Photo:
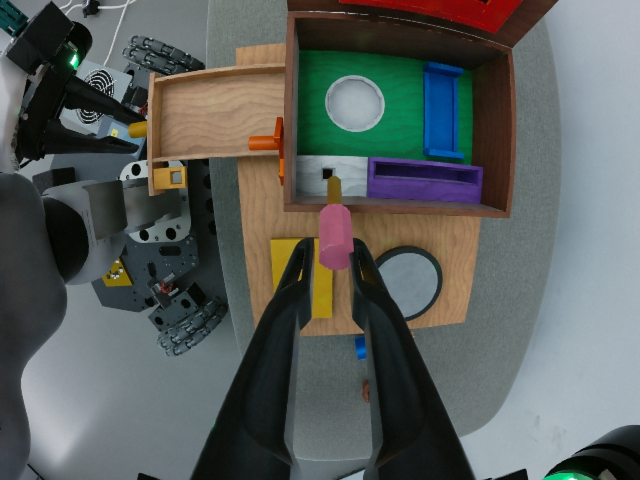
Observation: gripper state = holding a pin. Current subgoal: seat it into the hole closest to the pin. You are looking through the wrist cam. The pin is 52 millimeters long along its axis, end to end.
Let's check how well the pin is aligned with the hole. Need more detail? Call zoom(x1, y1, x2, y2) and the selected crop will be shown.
zoom(270, 120, 370, 220)
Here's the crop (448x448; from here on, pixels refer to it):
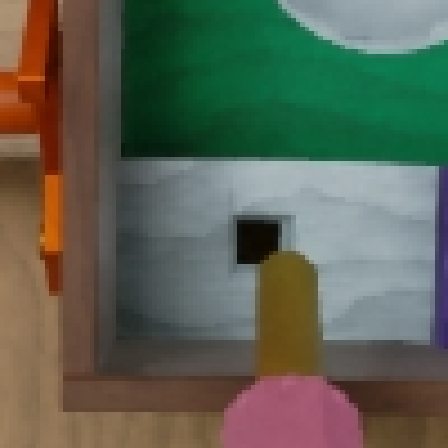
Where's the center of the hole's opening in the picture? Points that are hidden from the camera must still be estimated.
[263, 246]
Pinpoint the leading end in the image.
[286, 264]
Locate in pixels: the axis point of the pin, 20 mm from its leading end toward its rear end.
[289, 369]
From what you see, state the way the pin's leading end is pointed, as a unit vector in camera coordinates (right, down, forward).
[0.03, -0.65, 0.76]
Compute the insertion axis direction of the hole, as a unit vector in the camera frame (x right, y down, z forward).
[-0.02, -0.27, 0.96]
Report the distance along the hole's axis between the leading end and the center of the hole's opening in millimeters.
Unclear when looking along the axis: about 33 to 51 mm. A look from the side would help.
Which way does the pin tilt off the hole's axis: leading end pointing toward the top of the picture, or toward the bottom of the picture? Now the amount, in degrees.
Up, 25°
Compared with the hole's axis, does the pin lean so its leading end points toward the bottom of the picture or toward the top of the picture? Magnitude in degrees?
Up, 25°
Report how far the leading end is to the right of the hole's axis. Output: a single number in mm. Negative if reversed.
0
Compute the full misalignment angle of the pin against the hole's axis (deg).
25°
